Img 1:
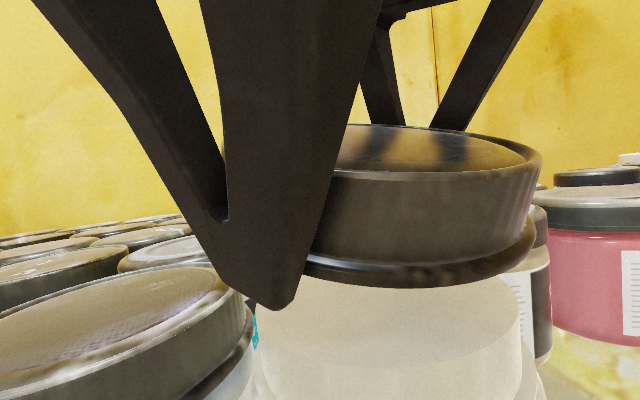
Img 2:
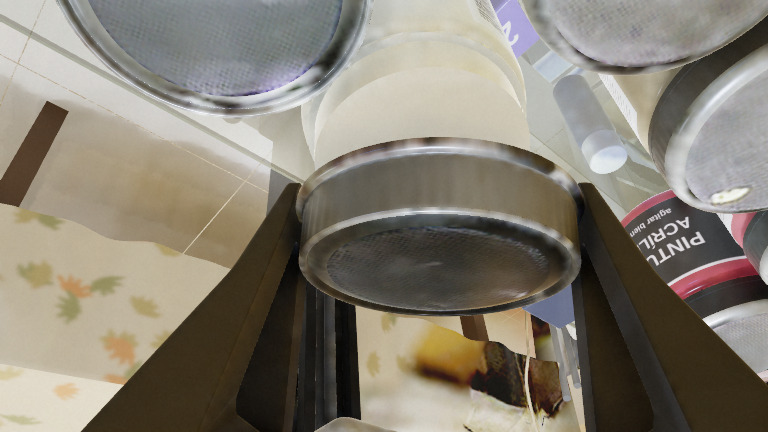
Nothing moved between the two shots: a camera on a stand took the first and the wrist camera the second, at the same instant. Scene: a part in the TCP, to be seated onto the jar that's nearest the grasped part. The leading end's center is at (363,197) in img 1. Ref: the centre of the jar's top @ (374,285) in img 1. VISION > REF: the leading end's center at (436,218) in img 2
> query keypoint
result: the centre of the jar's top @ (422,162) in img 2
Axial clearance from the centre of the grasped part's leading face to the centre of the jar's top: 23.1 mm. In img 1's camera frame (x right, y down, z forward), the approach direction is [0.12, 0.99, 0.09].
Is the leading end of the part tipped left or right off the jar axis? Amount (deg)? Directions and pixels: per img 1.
left, 10 degrees
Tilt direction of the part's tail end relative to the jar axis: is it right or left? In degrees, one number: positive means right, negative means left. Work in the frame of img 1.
10
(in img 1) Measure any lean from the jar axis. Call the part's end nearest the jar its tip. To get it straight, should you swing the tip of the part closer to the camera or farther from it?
closer
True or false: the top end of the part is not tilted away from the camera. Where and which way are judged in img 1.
True
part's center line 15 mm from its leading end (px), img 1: (368,138)
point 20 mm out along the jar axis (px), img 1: (366,209)
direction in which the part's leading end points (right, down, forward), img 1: [-0.02, 0.93, 0.36]
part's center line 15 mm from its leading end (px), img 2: (436,273)
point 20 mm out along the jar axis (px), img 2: (432,212)
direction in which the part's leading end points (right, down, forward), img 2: [0.04, -0.89, 0.46]
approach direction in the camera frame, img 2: [-0.08, -0.72, 0.69]
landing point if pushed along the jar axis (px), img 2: (424,159)
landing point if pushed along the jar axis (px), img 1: (372,284)
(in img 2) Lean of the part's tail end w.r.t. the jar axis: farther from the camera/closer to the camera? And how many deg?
farther, 15 degrees
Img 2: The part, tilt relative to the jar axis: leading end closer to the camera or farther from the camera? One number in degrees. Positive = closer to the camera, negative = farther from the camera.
15
